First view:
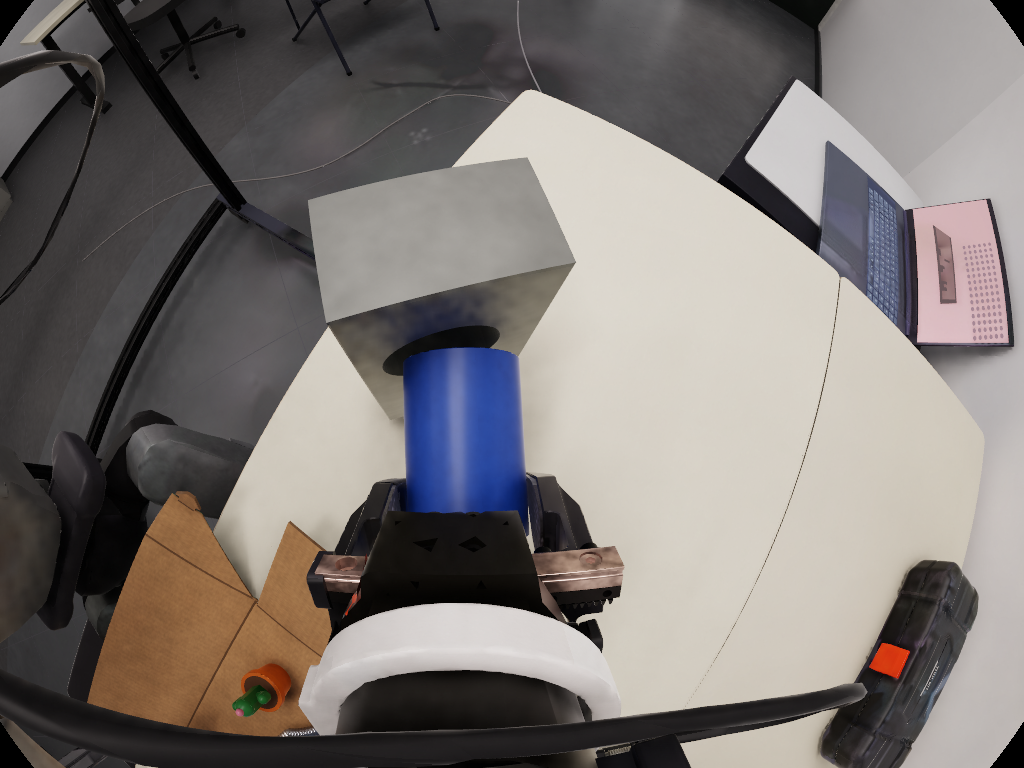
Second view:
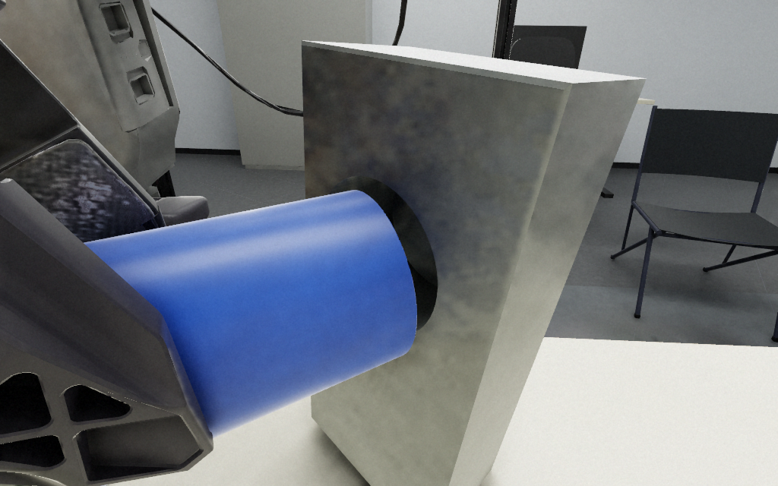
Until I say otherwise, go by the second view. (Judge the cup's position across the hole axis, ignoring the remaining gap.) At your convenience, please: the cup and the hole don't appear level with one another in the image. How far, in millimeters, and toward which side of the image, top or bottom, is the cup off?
Toward the bottom, 4.0 mm

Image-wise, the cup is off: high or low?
Low

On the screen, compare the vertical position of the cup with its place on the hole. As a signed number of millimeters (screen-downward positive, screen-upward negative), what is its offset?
+4.0 mm

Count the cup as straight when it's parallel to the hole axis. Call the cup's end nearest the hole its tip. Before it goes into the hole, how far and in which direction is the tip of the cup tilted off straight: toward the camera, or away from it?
14° toward the camera

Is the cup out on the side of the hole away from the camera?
No

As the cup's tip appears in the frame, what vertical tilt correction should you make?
Tip tilted up
